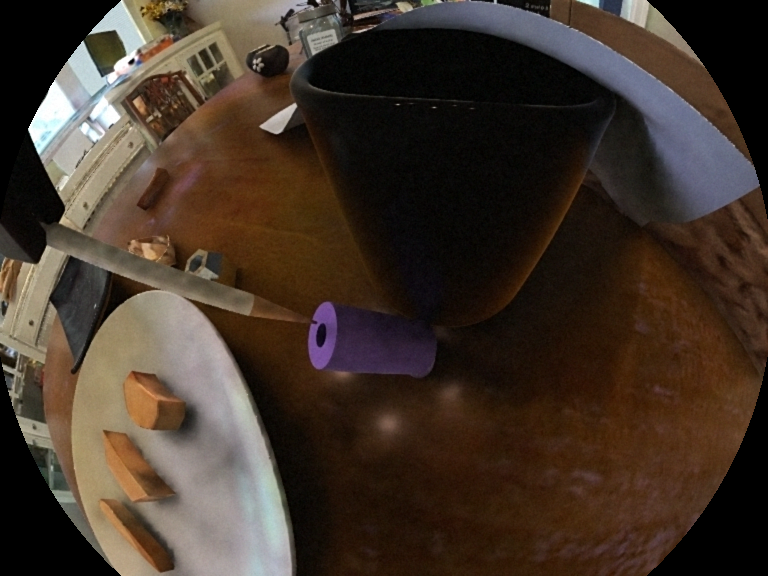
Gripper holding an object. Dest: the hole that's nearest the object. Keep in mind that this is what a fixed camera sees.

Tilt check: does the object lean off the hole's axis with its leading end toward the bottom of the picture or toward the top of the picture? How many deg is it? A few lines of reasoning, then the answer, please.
Leading end at (316, 322)
50 mm back along its center line: (145, 270)
If it were straight, that would be at (145, 286)
The difference has a component of 13.9 px toward the top of the picture
At about 4.14 px/mm, that's 13.9 / 4.14 = 3.4 mm
Its rear end leans asin(3.4 / 50) = 4° that way, so its leading end points toward the bottom of the picture
Final answer: down, 4°

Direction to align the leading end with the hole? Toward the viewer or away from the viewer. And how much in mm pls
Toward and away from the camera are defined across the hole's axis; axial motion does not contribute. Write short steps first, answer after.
Leading end at (316, 322), hole at (321, 335)
Gap along the axis ≈ 1.8 mm
Pushed straight in, it lands at (322, 323)
Its miss has a component of 0.4 px away from the viewer
Scale that way ≈ 1.33 px/mm
Offset = 0.4 / 1.33 = 0.3 mm
Final answer: toward, 0.3 mm

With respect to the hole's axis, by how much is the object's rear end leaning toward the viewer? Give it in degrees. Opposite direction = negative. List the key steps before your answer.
If it were straight, the object would be seen about 68° from end-on
It's seen about 61° from end-on
Its rear end leans 68 - 61 = 7° toward the viewer, so its leading end points away from the viewer
Final answer: 7

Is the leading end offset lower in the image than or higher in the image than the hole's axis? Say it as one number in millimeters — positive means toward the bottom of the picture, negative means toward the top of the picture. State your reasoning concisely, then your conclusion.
Leading end at (316, 322), hole at (321, 335)
Gap along the axis ≈ 1.8 mm
Pushed straight in, it lands at (322, 323)
Its miss has a component of 11.4 px toward the top of the picture
Scale that way ≈ 3.35 px/mm
Offset = 11.4 / 3.35 = 3.4 mm
Final answer: -3.4

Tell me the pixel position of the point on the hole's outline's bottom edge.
(319, 347)

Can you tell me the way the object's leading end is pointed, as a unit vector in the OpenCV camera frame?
[0.71, 0.29, 0.65]

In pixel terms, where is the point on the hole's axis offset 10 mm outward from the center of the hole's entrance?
(289, 330)
